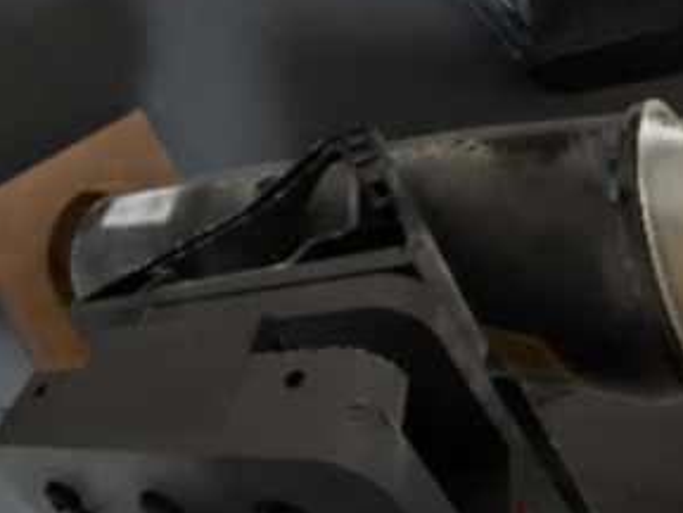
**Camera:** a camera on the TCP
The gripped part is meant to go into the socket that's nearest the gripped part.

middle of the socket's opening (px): (117, 253)
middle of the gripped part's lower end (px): (131, 260)
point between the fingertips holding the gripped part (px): (401, 220)
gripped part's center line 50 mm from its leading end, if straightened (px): (187, 260)
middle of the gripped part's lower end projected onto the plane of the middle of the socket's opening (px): (124, 260)
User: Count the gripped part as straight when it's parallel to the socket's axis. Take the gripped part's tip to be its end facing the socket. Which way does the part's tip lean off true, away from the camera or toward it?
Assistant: Toward
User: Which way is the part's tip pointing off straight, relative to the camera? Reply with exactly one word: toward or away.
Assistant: toward
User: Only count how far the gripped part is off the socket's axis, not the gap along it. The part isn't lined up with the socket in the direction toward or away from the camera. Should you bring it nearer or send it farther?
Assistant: Nearer
